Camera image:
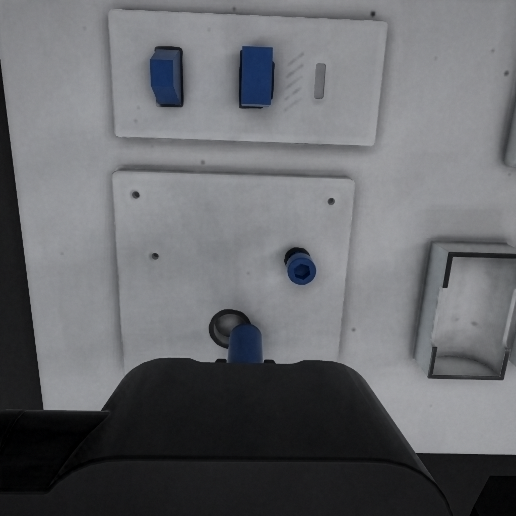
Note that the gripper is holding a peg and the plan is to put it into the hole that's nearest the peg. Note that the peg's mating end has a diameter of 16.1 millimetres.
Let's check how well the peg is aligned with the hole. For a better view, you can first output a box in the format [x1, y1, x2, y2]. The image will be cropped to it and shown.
[180, 270, 290, 380]
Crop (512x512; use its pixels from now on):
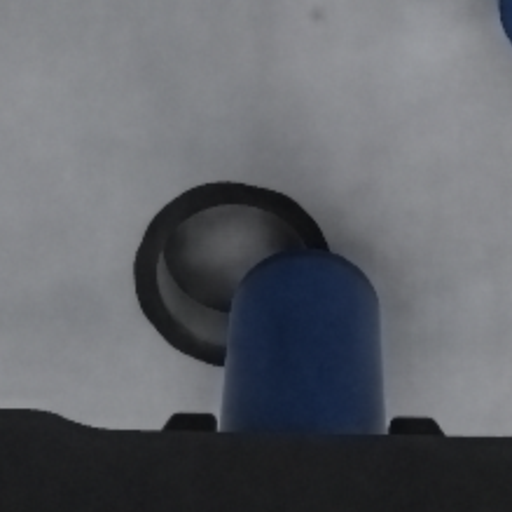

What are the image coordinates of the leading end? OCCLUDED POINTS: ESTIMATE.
[305, 314]

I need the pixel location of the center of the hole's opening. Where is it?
[235, 276]

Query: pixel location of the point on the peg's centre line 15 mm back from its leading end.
[303, 385]

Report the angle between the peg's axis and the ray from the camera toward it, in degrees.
28

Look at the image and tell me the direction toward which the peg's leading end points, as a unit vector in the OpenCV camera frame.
[-0.02, -0.30, 0.95]

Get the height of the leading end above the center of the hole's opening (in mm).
5.3

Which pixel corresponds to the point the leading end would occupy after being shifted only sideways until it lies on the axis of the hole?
[232, 299]

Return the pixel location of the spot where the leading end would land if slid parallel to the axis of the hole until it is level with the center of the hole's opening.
[306, 291]

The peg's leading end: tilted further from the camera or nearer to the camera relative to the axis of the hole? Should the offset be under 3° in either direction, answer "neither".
neither

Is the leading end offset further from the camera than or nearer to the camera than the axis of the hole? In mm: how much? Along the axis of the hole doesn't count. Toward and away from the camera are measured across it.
1.3 mm further

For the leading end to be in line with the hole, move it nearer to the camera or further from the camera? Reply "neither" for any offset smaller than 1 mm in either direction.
Nearer
